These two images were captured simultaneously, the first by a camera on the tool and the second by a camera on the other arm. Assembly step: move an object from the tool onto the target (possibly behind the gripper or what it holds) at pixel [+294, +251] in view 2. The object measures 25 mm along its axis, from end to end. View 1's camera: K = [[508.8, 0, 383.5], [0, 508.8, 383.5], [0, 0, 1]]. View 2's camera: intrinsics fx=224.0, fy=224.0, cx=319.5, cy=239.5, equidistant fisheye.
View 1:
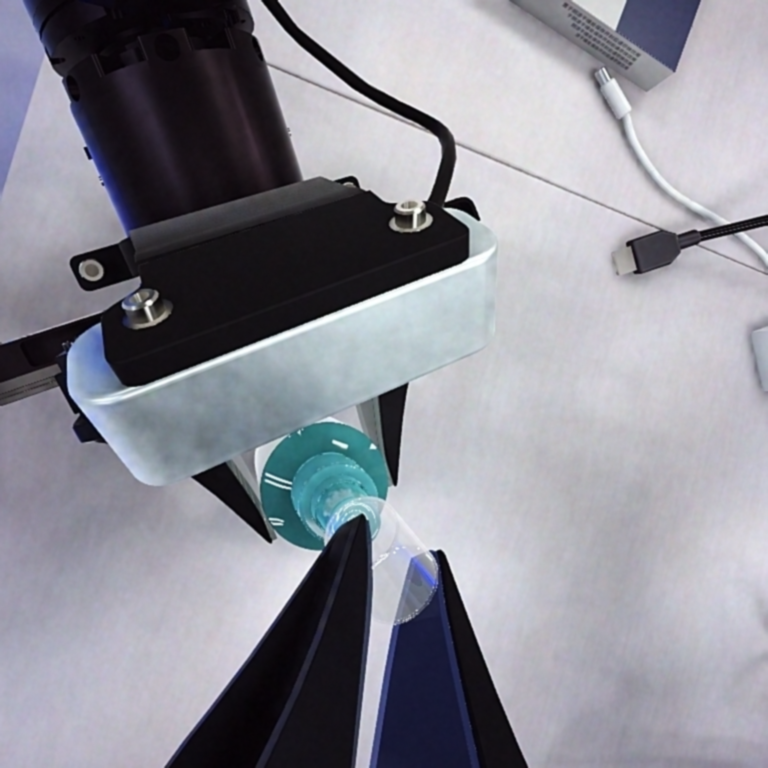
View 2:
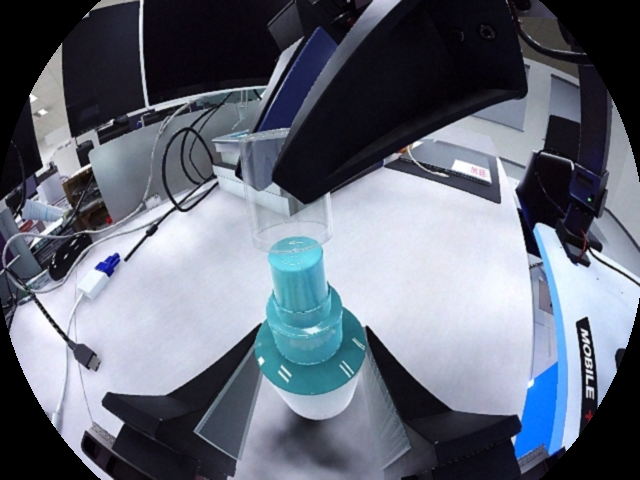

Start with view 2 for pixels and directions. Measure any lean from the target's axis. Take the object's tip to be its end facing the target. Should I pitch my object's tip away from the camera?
Yes.
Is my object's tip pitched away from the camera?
No.
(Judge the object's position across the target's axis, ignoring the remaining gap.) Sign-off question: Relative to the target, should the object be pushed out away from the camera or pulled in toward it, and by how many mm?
In toward the camera, 1.7 mm
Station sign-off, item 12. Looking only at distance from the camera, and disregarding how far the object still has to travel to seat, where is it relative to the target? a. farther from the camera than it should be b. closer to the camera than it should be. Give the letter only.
a
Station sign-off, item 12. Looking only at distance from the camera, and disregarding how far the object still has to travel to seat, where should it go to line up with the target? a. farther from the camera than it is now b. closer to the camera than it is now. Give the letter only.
b
